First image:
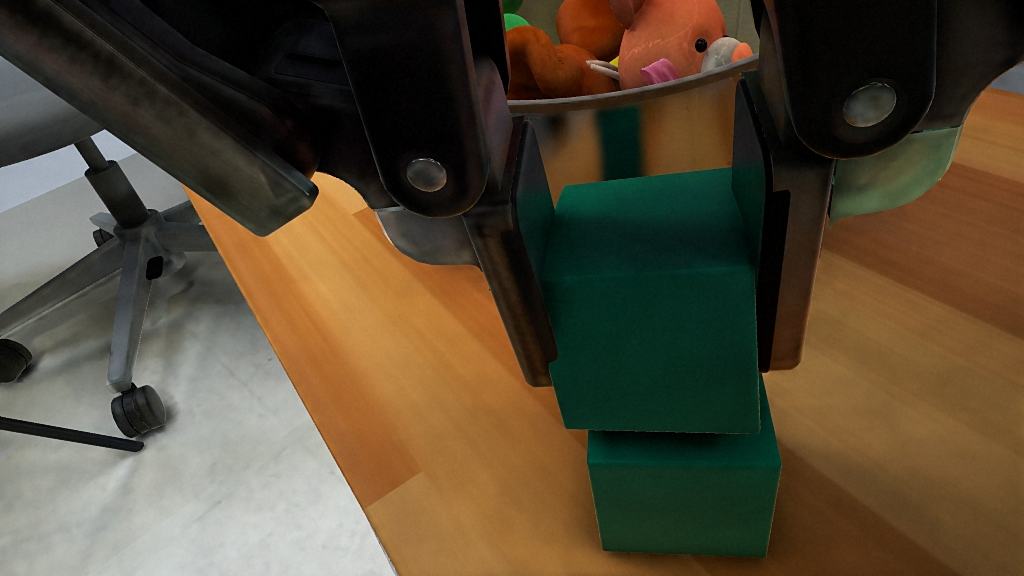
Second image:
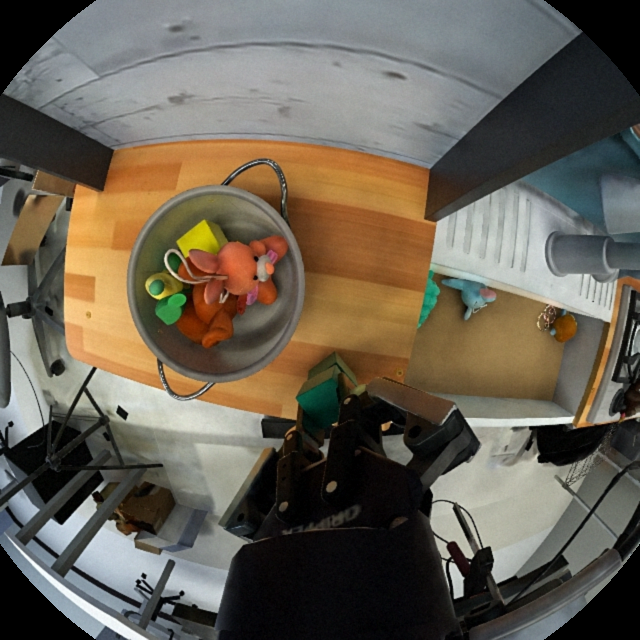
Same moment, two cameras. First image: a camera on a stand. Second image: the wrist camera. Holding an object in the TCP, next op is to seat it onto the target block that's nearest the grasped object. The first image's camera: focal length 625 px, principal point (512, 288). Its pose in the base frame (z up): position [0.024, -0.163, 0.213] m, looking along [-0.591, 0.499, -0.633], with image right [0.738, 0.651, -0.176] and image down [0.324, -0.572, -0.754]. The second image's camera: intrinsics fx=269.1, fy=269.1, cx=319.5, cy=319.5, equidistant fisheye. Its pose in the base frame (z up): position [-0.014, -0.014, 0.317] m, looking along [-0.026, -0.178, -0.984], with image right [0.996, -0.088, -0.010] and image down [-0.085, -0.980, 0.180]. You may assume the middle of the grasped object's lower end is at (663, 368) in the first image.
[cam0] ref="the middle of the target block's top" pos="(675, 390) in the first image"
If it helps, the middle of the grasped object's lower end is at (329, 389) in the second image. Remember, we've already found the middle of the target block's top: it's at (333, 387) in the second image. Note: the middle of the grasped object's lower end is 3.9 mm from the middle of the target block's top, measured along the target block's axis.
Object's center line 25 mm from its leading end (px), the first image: (644, 242)
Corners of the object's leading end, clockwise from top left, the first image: (591, 319), (751, 313), (760, 436), (563, 431)
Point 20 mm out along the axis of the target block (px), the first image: (674, 304)
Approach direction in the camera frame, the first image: [0.18, 0.75, 0.63]
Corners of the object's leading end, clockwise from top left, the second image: (303, 382), (336, 364), (356, 395), (324, 412)
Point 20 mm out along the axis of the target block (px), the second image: (334, 398)
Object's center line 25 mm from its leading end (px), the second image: (325, 403)
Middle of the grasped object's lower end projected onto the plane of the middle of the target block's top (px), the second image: (329, 387)
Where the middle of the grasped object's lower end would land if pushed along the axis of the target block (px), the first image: (663, 383)

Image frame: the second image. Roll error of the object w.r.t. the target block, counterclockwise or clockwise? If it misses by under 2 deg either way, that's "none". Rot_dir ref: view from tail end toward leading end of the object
Clockwise

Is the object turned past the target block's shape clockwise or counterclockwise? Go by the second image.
clockwise

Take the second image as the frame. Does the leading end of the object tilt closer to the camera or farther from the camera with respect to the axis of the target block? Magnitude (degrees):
Farther, 3 deg

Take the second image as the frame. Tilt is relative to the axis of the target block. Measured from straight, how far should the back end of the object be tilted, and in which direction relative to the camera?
3°, away from the camera

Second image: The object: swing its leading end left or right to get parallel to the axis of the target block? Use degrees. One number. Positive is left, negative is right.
7

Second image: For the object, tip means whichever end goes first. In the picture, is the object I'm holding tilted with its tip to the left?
No

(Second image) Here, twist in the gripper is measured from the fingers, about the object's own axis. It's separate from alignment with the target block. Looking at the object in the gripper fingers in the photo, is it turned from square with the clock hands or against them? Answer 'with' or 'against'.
with
